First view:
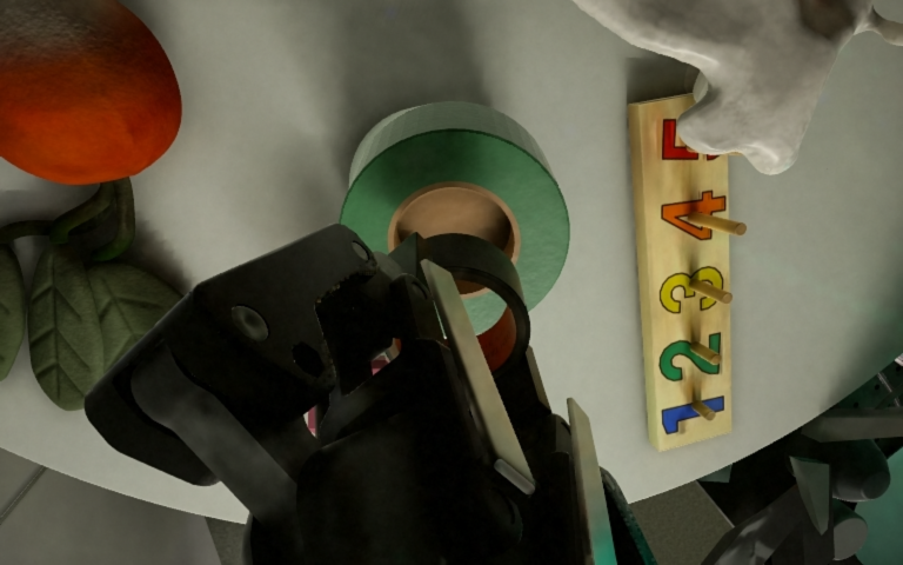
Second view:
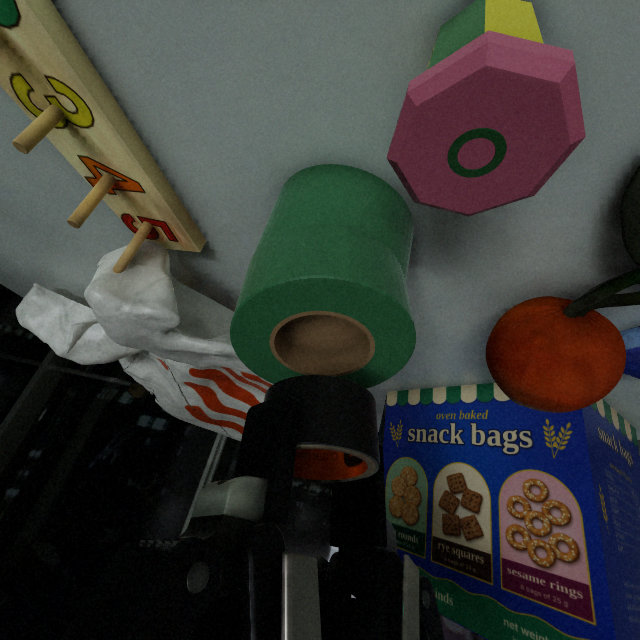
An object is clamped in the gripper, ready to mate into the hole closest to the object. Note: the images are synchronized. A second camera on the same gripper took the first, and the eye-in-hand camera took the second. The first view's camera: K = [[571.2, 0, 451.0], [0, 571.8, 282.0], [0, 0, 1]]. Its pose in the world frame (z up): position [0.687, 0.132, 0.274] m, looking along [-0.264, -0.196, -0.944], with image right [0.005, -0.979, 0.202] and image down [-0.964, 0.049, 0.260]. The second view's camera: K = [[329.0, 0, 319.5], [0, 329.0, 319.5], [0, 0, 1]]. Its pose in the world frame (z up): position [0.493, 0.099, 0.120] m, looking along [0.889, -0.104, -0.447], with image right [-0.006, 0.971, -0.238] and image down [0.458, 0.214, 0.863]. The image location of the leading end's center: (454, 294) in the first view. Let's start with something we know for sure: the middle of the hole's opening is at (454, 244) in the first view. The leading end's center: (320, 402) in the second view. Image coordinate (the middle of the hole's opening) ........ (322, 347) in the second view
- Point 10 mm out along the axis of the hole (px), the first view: (454, 256)
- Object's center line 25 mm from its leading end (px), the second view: (317, 464)
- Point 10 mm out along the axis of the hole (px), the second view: (321, 364)
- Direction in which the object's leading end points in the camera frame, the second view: [0.05, -0.76, 0.65]
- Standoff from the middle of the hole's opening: 31.7 mm
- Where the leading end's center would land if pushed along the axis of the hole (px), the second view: (322, 344)
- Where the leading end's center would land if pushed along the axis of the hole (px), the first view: (453, 250)
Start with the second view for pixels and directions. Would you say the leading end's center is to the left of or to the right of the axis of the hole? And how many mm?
Right, 0.2 mm
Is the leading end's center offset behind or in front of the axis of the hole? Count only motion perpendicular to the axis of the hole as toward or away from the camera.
In front
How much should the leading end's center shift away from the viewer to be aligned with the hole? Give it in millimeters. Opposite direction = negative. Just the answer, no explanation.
3.0
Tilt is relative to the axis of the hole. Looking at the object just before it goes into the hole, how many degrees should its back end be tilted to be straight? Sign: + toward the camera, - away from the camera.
+3°
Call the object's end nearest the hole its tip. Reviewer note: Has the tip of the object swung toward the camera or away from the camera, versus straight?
The tip has swung 3° toward the camera.
